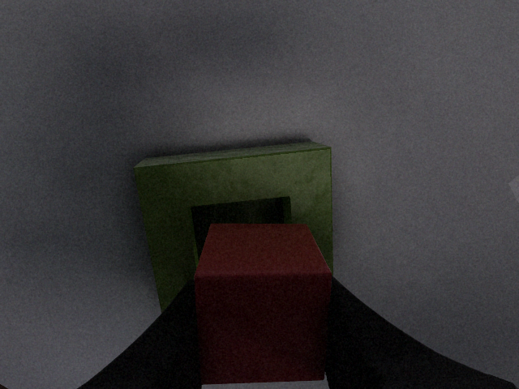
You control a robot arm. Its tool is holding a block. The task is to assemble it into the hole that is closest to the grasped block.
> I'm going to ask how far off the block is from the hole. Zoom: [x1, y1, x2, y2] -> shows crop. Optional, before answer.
[130, 170, 340, 380]
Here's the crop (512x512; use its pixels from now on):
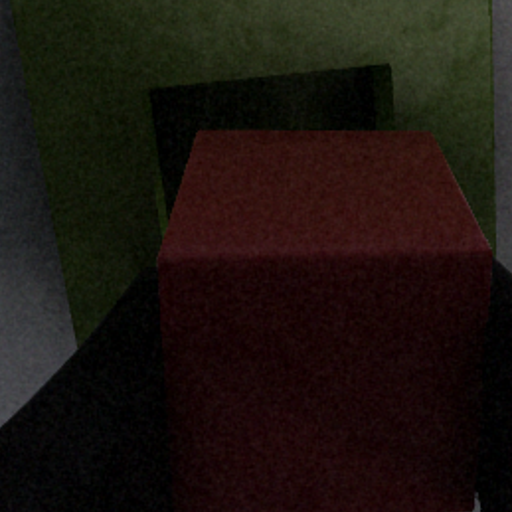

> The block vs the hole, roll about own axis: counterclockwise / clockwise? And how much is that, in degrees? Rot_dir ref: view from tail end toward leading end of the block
4.7° clockwise

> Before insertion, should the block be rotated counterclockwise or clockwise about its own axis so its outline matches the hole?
counterclockwise

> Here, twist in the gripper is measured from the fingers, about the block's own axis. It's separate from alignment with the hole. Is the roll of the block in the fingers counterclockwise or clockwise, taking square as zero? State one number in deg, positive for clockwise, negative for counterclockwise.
+2.5

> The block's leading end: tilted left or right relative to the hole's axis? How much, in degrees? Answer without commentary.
6.9° right

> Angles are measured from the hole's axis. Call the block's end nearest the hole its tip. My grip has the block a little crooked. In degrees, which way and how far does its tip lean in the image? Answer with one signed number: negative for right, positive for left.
-6.9°

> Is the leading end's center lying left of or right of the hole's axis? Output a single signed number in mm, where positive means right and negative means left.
+3.8

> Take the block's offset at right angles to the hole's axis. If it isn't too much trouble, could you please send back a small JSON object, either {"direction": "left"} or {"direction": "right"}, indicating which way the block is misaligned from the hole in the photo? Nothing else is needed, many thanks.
{"direction": "right"}

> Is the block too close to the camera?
No.

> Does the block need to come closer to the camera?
Yes.

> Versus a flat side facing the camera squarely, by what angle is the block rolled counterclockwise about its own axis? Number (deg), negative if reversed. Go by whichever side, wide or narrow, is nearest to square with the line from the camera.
-3.9

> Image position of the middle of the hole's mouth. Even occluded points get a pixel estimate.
(279, 190)

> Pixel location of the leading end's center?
(315, 235)

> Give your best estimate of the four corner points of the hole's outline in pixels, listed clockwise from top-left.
(139, 90), (391, 59), (403, 278), (173, 315)

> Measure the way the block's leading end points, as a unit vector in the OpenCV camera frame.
[-0.04, -0.27, 0.96]

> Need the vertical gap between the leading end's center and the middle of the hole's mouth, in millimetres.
9.6

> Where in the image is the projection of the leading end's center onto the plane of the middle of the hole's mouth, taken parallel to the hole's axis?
(307, 210)

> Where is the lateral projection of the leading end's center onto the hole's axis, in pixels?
(286, 213)
